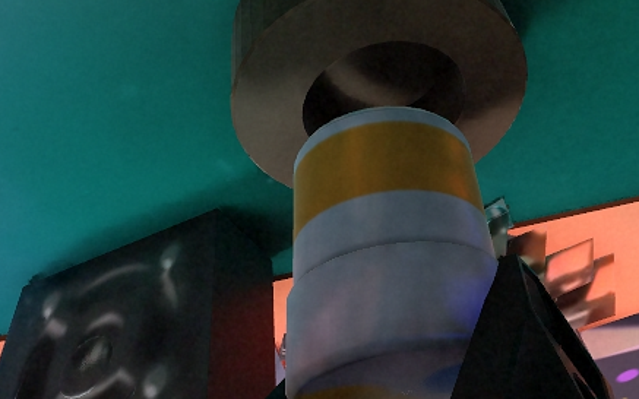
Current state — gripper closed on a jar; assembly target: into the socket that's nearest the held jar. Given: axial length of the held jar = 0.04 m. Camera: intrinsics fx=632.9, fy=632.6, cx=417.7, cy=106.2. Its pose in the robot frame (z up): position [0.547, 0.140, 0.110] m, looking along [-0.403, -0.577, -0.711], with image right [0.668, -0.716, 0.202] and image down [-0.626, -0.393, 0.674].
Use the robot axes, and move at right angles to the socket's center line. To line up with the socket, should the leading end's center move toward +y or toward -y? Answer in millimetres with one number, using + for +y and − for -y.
-3.0

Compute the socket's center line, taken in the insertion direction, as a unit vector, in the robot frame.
[0.00, 0.00, -1.00]

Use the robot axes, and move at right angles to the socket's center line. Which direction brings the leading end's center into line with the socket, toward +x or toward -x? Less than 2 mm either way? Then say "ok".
ok

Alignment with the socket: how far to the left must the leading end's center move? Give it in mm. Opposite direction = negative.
-2.8

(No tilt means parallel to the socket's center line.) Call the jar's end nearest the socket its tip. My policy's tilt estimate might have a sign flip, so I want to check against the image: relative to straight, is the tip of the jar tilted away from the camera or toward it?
The tip is tilted toward the camera.

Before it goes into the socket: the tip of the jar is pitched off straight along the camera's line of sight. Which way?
Toward the lens

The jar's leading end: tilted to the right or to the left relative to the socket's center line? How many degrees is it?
6° right

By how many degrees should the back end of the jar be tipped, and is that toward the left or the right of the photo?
6°, toward the right.

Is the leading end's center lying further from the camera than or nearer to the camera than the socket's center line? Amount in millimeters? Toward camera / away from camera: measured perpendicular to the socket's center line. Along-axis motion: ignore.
1.6 mm nearer

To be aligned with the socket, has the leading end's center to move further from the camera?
Yes
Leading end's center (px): (382, 161)
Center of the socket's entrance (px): (385, 108)
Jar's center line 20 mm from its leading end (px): (392, 264)
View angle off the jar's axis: 53°
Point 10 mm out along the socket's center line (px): (394, 144)
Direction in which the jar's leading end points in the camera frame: [-0.11, -0.74, 0.66]
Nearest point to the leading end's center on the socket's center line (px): (399, 163)
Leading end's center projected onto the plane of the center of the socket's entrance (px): (370, 105)
